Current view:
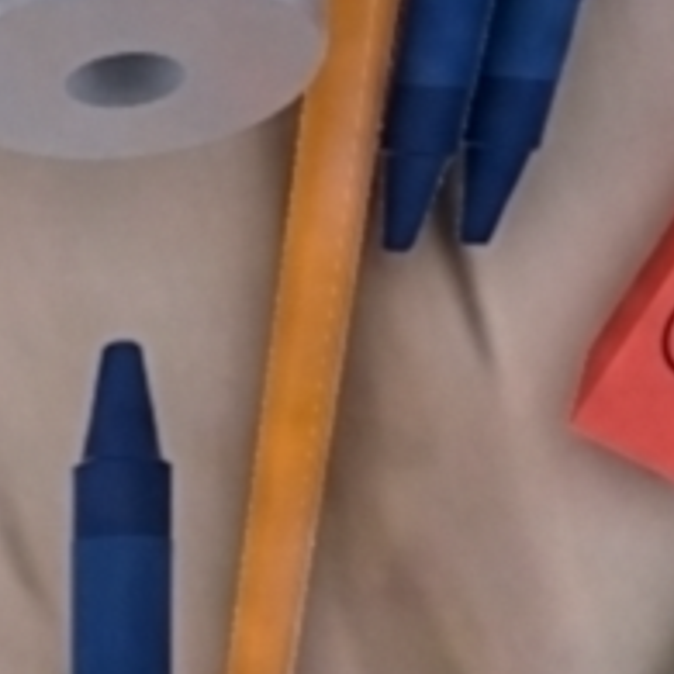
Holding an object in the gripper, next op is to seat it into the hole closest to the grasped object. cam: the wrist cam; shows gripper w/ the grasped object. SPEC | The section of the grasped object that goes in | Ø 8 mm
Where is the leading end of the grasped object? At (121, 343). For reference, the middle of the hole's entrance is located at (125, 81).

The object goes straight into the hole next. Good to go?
Not yet. Move the object 1.6 mm towards the camera. Then push it straight in.
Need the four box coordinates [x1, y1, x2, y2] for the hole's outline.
[64, 52, 185, 107]
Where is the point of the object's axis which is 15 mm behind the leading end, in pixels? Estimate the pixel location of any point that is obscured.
(121, 541)
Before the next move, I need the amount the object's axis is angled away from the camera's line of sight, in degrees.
77
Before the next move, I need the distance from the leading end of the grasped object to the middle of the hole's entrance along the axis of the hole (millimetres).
18.4
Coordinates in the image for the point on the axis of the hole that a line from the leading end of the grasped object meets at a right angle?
(126, 337)
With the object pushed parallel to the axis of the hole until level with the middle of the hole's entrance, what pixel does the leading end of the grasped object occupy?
(120, 91)
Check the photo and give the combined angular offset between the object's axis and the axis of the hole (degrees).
1
